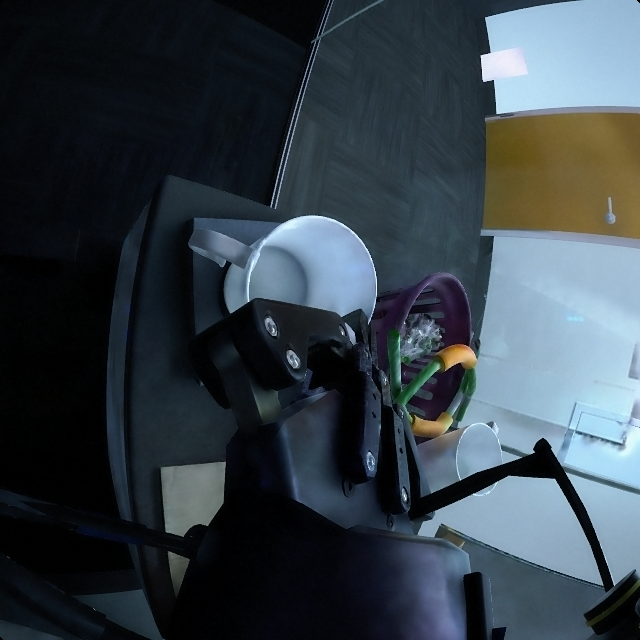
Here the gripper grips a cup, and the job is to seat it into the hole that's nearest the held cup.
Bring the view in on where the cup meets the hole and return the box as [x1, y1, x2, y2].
[150, 130, 400, 380]
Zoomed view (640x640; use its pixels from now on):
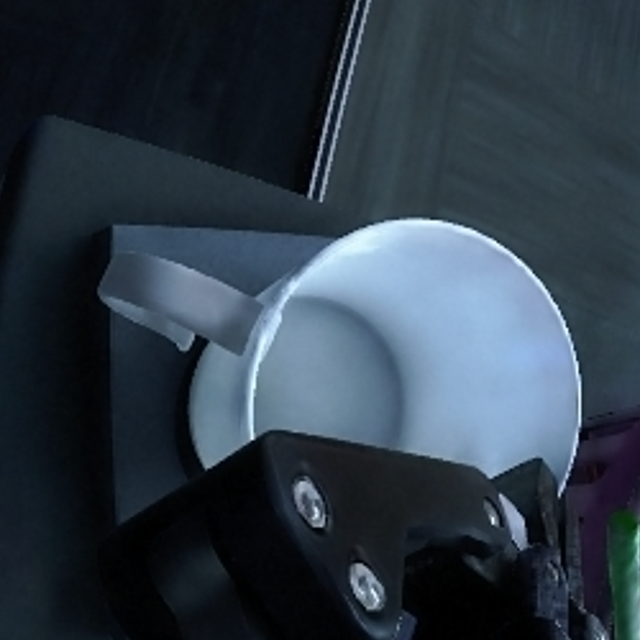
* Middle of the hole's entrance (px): (278, 416)
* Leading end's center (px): (296, 406)
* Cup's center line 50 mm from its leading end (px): (366, 408)
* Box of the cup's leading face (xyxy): [188, 295, 396, 518]
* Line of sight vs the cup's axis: 19°
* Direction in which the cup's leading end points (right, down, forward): [-0.48, -0.10, 0.87]
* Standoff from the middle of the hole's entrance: 9.6 mm
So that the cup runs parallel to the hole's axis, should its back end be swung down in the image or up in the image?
Down
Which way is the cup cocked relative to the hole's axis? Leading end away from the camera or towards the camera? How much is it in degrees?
Away, 12°
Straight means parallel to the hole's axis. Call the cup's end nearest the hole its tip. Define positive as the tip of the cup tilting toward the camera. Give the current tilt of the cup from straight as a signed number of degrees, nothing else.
-12
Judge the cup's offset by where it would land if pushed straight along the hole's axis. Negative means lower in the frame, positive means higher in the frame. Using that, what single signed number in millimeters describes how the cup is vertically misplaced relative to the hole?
+3.5 mm
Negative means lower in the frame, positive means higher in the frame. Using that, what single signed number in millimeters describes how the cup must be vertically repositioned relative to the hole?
-3.5 mm
